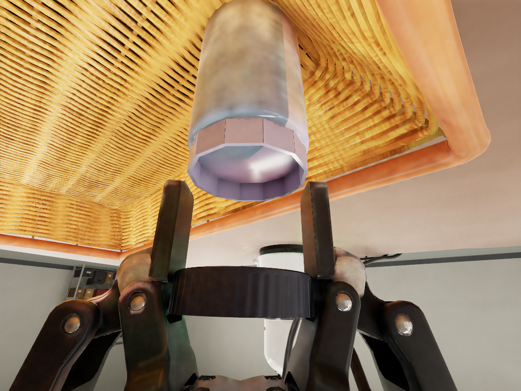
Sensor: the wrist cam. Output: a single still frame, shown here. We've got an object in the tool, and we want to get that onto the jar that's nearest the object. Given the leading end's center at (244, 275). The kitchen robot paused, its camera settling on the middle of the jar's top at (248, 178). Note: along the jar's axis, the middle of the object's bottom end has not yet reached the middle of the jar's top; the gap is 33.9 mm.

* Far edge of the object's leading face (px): (244, 281)
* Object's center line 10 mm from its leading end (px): (242, 303)
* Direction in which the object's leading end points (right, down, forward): [0.02, -0.91, 0.42]
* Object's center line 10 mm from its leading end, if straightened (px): (243, 303)
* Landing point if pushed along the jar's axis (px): (246, 196)
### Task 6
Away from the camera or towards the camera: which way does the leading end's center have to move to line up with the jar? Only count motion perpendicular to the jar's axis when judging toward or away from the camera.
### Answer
Towards
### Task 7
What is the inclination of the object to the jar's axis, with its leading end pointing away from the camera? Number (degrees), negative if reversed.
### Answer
-0.1
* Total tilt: 1.3°
